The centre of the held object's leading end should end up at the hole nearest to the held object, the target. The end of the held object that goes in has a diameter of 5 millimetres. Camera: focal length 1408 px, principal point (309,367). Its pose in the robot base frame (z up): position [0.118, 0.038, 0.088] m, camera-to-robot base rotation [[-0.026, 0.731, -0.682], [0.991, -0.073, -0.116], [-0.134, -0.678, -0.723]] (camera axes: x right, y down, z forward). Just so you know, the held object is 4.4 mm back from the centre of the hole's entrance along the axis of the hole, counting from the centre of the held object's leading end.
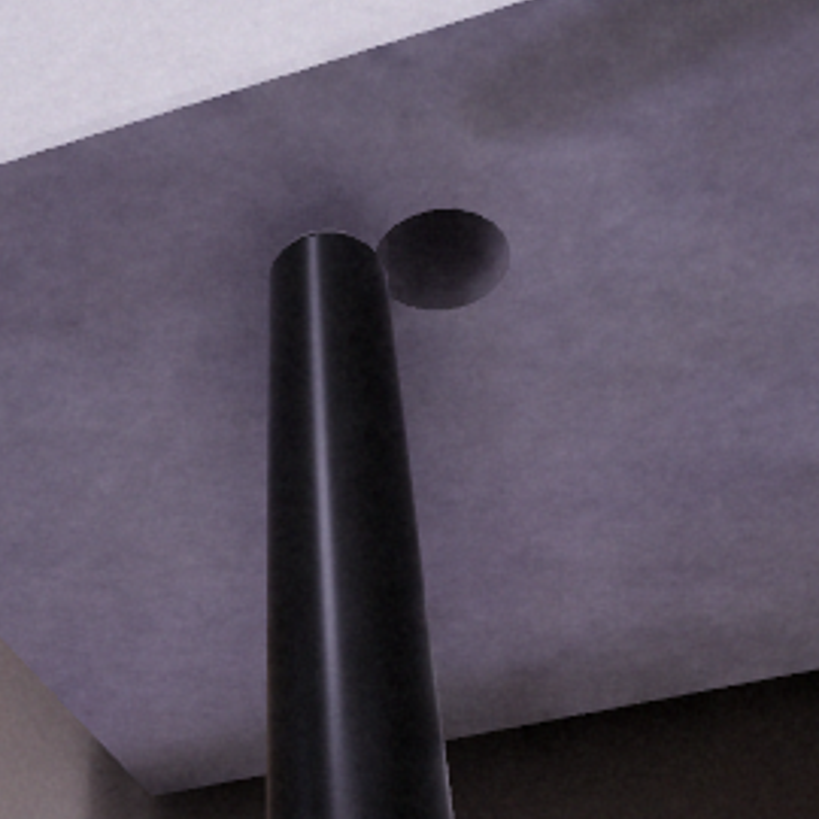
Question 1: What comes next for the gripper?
Tilt the held object's tail end 3.9° to the far side, pivoting on its leading end. Move the held object 4.7 mm right and 4.4 mm to the far side. Then push it straight in.

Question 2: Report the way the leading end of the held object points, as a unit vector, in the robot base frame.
[-1.00, -0.06, -0.07]

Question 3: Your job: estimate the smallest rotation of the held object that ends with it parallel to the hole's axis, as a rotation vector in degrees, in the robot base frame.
[0, 4, -1]

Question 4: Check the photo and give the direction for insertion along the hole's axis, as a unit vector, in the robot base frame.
[-1.00, -0.05, 0.00]

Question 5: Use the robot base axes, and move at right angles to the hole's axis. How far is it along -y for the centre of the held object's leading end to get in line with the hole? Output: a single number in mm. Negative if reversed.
-4.5

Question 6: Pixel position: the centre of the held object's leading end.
(326,265)

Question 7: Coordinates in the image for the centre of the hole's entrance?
(441,261)

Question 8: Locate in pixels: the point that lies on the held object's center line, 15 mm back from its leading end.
(344,568)

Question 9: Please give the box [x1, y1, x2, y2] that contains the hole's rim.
[373, 209, 509, 310]

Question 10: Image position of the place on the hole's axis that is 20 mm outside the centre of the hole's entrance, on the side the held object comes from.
(493,668)

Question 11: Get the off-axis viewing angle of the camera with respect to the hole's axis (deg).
42.8°

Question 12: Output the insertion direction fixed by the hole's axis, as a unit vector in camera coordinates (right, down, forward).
[-0.02, -0.73, 0.69]

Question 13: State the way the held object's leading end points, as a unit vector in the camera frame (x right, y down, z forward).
[-0.03, -0.68, 0.74]

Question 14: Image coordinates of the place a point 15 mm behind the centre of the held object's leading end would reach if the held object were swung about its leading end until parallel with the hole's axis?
(340,589)

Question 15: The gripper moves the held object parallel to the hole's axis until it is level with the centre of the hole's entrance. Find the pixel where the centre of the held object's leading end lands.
(323,192)
